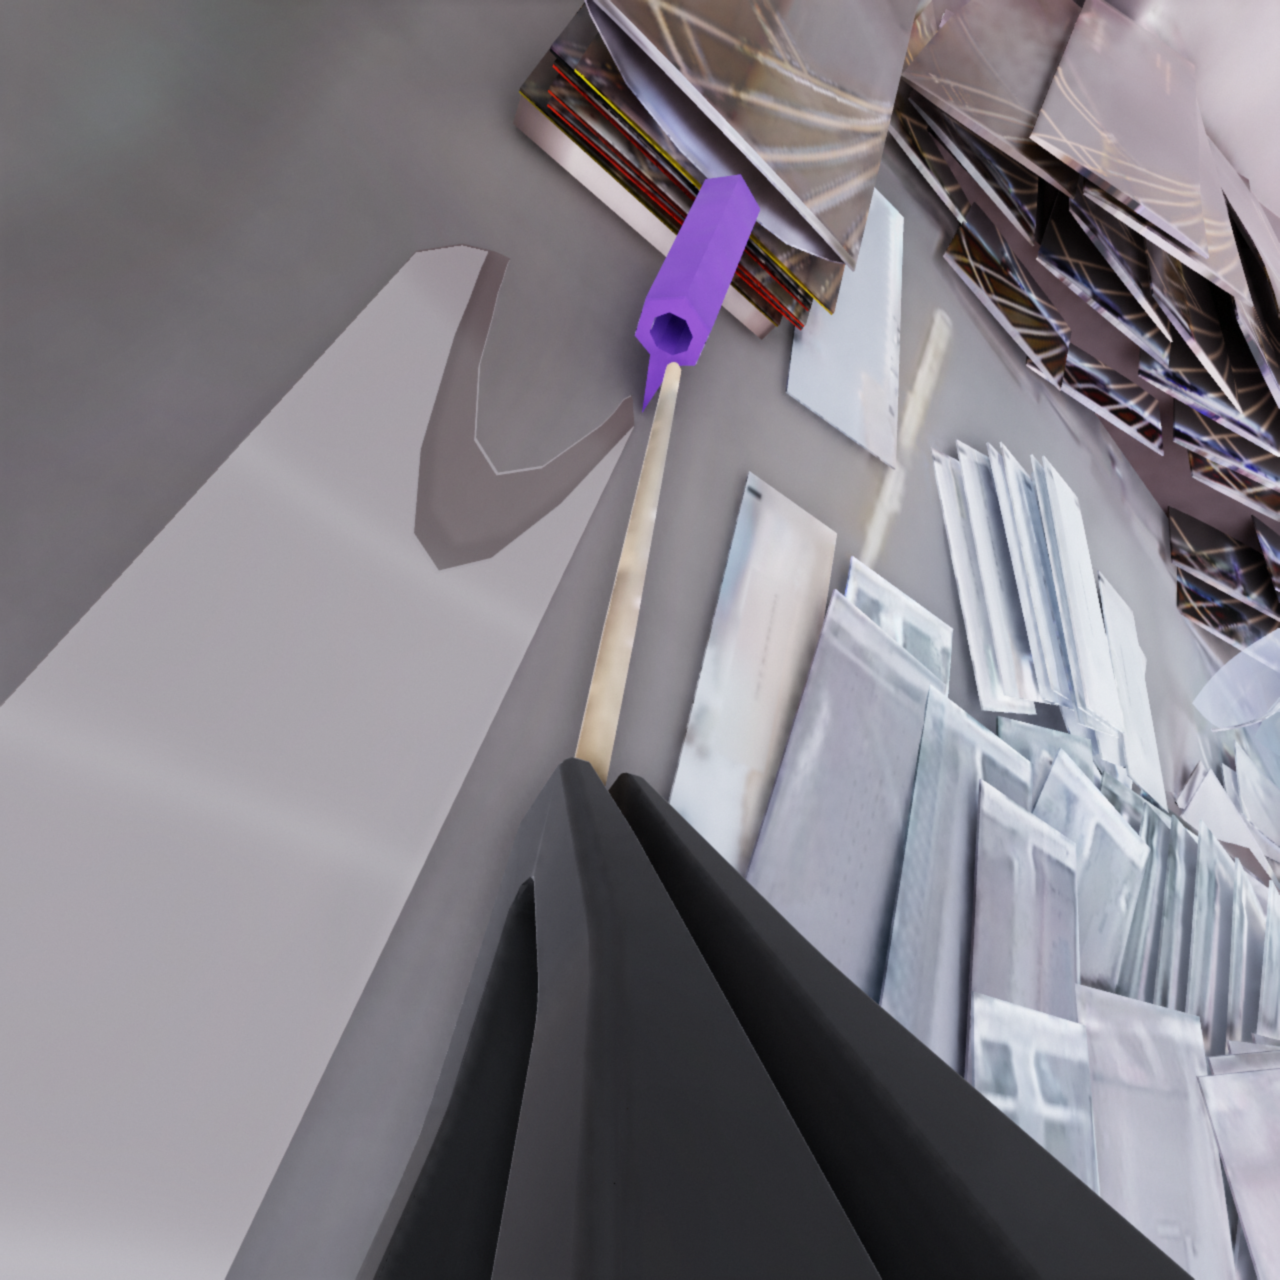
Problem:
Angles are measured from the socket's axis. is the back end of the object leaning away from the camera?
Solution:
no
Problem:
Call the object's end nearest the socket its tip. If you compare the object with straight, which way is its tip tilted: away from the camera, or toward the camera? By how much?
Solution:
Away from the camera, 3 degrees
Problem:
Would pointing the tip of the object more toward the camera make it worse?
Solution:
No
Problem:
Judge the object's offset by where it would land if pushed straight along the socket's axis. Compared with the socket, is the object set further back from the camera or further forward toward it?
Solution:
Further back
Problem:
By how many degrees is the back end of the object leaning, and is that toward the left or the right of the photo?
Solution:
8°, toward the right.
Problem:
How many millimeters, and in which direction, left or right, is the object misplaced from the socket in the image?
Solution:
3.1 mm, right
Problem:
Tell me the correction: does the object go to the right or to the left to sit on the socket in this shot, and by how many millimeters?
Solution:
To the left, 3.1 millimeters
